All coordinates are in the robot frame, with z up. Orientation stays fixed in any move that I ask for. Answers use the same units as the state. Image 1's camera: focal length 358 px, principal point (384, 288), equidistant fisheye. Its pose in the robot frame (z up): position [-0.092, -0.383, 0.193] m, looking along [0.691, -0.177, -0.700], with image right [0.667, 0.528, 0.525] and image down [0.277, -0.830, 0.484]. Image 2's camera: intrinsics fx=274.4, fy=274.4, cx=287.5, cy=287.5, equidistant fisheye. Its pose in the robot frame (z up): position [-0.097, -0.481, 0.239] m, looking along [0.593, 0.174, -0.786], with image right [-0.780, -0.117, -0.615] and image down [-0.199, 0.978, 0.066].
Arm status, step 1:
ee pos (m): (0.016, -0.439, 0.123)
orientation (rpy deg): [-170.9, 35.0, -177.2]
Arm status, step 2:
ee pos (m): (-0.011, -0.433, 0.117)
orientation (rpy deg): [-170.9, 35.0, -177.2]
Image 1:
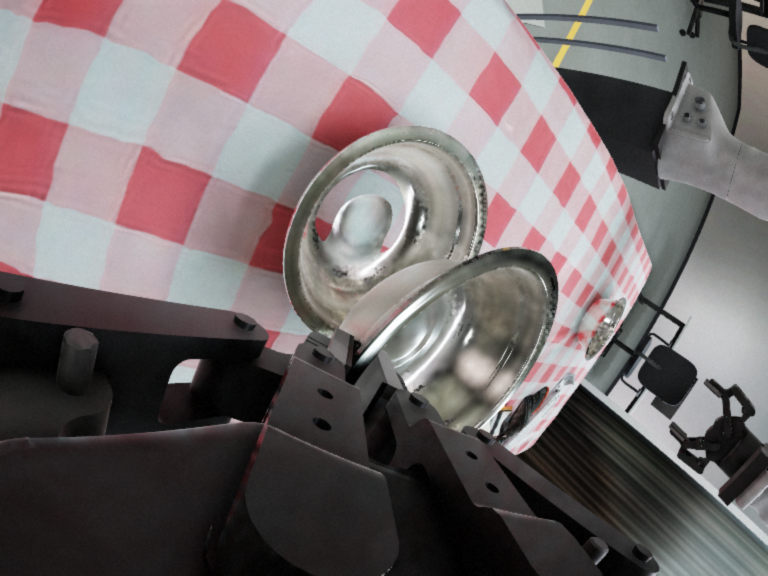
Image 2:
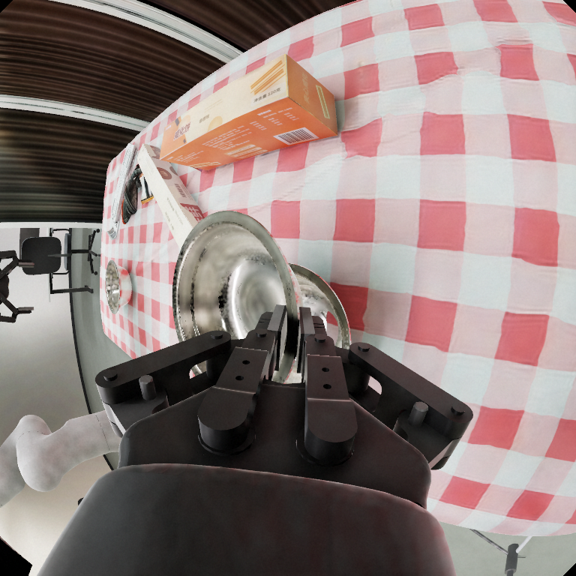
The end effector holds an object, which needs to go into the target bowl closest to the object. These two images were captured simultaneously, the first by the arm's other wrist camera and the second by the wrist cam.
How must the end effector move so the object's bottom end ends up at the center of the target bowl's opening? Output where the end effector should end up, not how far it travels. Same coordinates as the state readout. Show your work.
Now at (-0.011, -0.433, 0.117)
Move by (0.002, 0.033, -0.034)
x: -0.011 + 0.002 = -0.009
y: -0.433 + 0.033 = -0.400
z: 0.117 - 0.034 = 0.083
Answer: (-0.009, -0.400, 0.083)

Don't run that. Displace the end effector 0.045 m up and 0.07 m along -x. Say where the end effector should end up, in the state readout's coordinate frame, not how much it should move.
(-0.081, -0.433, 0.162)

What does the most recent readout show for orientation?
[-170.9, 35.0, -177.2]

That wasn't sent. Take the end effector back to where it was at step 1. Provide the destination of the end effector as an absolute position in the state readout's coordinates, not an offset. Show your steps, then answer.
Now at (-0.011, -0.433, 0.117)
Move by (0.027, -0.006, 0.006)
x: -0.011 + 0.027 = 0.016
y: -0.433 - 0.006 = -0.439
z: 0.117 + 0.006 = 0.123
Answer: (0.016, -0.439, 0.123)
